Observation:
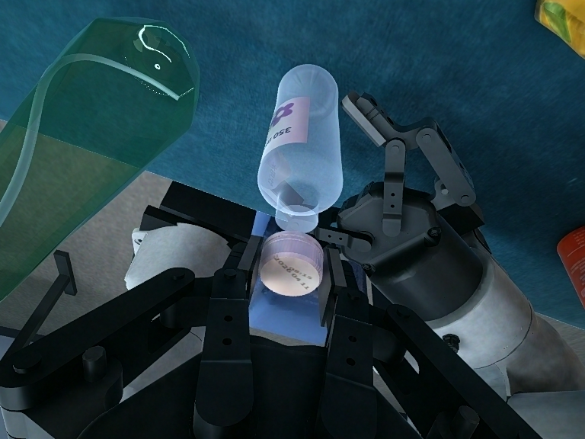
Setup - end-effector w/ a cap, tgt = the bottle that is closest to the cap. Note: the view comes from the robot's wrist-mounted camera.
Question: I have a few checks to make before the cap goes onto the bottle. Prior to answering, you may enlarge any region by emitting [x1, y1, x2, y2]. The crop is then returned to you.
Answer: [200, 180, 350, 330]
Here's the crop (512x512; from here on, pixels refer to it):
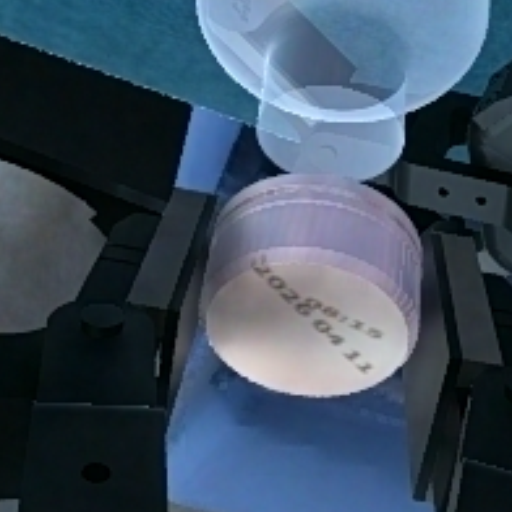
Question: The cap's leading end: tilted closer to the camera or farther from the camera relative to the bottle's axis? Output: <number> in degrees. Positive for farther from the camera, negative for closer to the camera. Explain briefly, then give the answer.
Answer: Leading end at [316, 250]
10 mm back along its center line: [309, 298]
If it were straight, that would be at [310, 304]
The difference has a component of 5.5 px closer to the camera
At about 3.61 px/mm, that's 5.5 / 3.61 = 1.5 mm
Its tail end leans asin(1.5 / 10) = 9° that way, so its leading end points farther from the camera
=> 9
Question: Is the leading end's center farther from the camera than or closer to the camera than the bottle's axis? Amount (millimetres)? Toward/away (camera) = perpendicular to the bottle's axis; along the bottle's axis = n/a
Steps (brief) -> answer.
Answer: Leading end at [316, 250], bottle at [330, 137]
Gap along the axis ≈ 22.5 mm
Pushed straight on, it lands at [328, 143]
Its miss has a component of 6.5 px farther from the camera
Scale that way ≈ 3.86 px/mm
Offset = 6.5 / 3.86 = 1.7 mm
=> 1.7 mm farther
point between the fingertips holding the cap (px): [311, 285]
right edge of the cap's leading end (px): [421, 263]
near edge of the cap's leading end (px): [325, 173]
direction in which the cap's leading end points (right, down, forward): [0.10, -0.63, 0.77]
